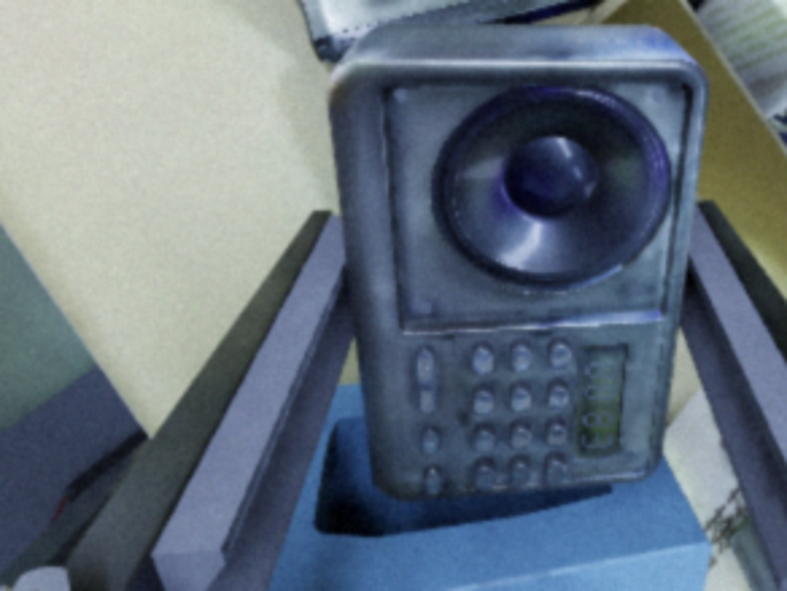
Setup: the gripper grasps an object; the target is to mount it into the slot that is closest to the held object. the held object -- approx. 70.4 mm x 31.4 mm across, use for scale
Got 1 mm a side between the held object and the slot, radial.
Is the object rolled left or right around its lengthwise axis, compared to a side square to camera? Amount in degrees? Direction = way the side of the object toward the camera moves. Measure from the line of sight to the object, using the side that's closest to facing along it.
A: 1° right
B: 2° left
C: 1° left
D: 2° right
D
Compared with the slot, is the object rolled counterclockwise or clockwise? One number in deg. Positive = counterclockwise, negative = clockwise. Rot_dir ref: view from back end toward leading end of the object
-9
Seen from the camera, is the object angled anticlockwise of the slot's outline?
No
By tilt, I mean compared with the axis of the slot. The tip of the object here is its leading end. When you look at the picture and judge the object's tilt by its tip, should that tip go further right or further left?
The tip should go further left.
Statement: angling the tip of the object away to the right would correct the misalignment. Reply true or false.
false
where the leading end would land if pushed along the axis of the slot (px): [515, 459]
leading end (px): [518, 439]
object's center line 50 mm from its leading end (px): [519, 285]
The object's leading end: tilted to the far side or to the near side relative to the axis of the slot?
far side
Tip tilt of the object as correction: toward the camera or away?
As correction, the tip should be tilted 12° toward the camera.
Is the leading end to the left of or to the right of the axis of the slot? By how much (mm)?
right, 12.1 mm
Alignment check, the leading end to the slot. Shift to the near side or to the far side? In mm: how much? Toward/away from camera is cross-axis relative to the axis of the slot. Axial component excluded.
near side, 1.4 mm
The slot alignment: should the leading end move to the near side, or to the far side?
near side
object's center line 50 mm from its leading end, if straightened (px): [542, 260]
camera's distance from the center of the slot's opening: 17.1 cm
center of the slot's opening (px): [469, 458]
